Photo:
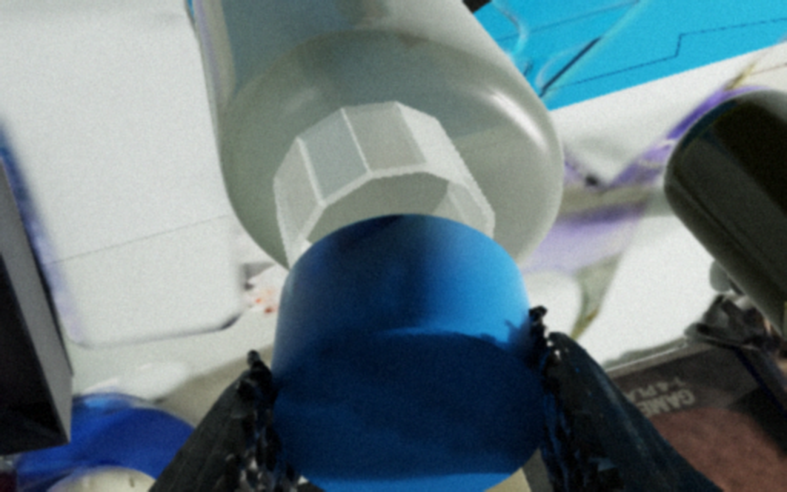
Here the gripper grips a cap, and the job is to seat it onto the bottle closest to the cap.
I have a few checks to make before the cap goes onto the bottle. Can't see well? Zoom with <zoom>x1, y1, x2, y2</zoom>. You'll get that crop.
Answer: <zoom>190, 102, 580, 492</zoom>
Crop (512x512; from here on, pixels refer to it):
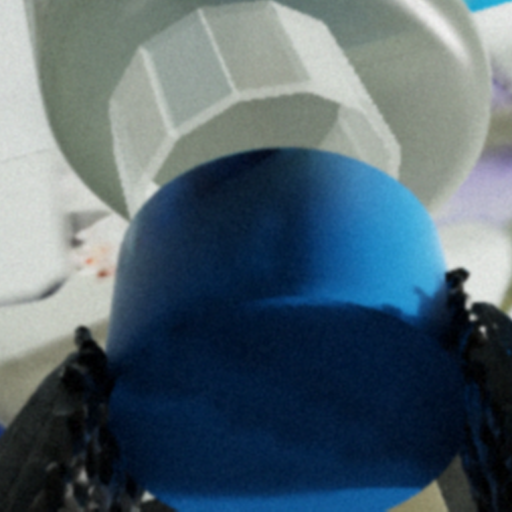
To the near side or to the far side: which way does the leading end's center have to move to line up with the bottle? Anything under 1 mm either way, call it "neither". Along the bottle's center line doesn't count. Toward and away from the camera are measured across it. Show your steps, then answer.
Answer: Leading end at [280, 279], bottle at [270, 198]
Gap along the axis ≈ 6.0 mm
Pushed straight on, it lands at [267, 245]
Its miss has a component of 42.5 px to the far side
Scale that way ≈ 5.93 px/mm
Offset = 42.5 / 5.93 = 7.2 mm
=> near side
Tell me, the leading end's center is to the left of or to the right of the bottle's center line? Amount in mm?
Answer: 2.4 mm left
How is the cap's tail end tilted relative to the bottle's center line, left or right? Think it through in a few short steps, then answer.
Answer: Leading end at [280, 279]
20 mm back along its center line: [288, 415]
If it were straight, that would be at [334, 416]
The difference has a component of 41.7 px left
At about 9.86 px/mm, that's 41.7 / 9.86 = 4.2 mm
Its tail end leans asin(4.2 / 20) = 12° that way, so its leading end points right
=> left
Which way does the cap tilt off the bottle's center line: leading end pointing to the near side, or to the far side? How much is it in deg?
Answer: 7 deg to the far side
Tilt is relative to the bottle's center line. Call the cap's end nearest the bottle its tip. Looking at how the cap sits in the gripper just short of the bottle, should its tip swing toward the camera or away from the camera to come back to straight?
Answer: Its tip should swing 7° toward the camera.
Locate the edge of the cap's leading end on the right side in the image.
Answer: [442, 240]
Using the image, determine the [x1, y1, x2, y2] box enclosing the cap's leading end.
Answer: [116, 146, 443, 388]
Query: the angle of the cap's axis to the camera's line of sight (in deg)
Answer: 43
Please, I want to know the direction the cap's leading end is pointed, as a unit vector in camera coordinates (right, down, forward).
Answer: [-0.03, -0.61, 0.79]
